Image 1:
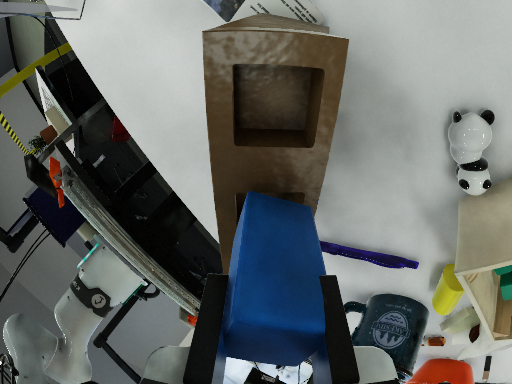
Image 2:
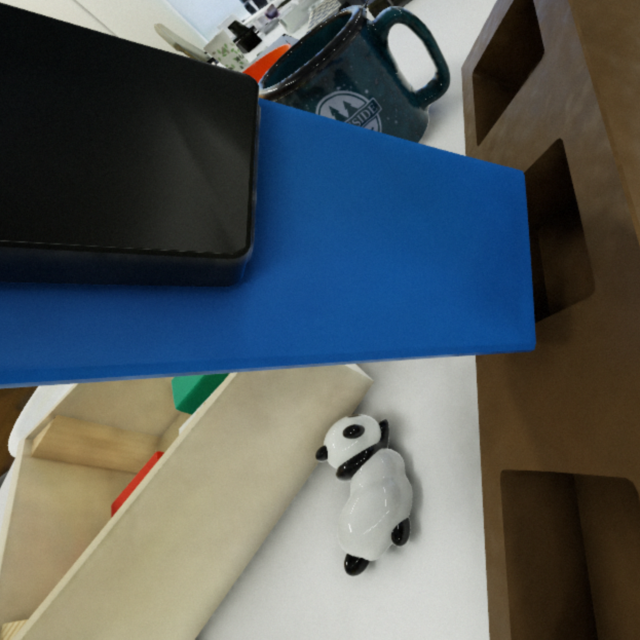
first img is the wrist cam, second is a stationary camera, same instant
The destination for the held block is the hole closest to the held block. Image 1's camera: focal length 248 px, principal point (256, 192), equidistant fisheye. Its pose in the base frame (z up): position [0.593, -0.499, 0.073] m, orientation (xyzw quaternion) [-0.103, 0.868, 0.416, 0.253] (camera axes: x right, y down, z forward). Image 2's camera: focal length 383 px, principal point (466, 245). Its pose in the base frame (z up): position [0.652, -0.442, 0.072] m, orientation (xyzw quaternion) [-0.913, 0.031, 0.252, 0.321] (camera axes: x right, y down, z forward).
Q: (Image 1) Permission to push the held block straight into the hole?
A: No. Tilt the held block's rear end 4° to the right and 8° away from the viewer, pivoting on its leading end. Turn it 14° anticlockwise, as seen from its rear end. Move the held block 7.5 mm away from the viewer. Then push it straight in.
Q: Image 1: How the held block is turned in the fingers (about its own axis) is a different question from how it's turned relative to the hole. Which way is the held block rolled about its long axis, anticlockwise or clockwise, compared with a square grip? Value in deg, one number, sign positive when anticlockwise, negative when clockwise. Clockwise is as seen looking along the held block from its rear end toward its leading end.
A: -15
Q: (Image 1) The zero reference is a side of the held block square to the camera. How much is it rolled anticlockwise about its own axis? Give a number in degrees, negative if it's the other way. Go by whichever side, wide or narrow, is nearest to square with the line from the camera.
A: -18
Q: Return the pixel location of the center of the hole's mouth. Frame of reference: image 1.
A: (268, 218)
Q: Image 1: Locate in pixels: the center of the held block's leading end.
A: (271, 224)
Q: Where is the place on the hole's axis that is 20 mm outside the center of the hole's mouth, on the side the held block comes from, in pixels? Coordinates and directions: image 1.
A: (272, 248)
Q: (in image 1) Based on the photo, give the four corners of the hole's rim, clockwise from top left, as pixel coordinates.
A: (234, 192), (305, 191), (296, 238), (236, 240)
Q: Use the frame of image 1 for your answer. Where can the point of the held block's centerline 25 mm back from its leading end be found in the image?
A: (271, 264)
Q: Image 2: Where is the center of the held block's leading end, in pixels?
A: (478, 267)
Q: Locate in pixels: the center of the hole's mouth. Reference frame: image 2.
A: (524, 245)
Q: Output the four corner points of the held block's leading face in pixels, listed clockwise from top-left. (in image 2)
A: (439, 212), (526, 164), (538, 352), (441, 348)
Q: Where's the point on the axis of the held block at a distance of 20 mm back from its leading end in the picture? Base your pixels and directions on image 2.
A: (377, 258)
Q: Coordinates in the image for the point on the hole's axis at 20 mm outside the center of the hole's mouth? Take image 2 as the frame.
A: (436, 226)
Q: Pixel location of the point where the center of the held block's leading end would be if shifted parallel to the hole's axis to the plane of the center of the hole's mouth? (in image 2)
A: (529, 276)
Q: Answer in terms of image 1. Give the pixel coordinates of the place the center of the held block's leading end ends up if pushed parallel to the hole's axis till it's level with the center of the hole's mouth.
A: (268, 207)
